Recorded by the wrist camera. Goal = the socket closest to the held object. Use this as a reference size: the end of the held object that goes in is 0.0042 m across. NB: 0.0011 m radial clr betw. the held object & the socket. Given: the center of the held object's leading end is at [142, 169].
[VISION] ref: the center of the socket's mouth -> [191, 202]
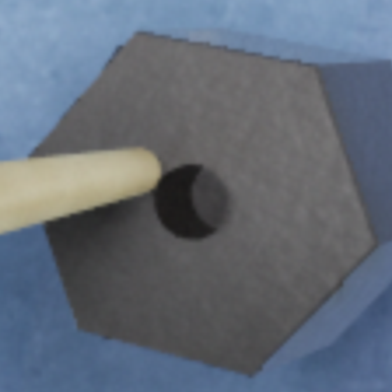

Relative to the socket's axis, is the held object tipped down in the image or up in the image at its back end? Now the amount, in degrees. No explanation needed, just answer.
Down, 0.5°
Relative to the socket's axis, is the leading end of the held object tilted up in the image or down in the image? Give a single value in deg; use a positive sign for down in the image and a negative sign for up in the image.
-0.5
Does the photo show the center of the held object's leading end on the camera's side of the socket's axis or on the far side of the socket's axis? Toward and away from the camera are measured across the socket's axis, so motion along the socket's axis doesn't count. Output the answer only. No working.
Far side
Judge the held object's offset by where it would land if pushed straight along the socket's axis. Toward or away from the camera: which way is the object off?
Away from the camera
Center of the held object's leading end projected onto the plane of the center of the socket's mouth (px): [145, 169]
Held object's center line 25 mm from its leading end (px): [47, 188]
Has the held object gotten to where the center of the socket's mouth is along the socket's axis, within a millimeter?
Yes
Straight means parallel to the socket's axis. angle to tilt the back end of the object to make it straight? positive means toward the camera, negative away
-1.9°
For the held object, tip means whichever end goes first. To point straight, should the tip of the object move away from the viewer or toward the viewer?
toward
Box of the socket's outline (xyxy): [154, 164, 229, 239]
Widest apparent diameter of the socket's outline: 76 px
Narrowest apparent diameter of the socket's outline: 73 px
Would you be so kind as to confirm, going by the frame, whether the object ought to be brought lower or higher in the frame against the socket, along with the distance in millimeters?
Lower, 3.5 mm
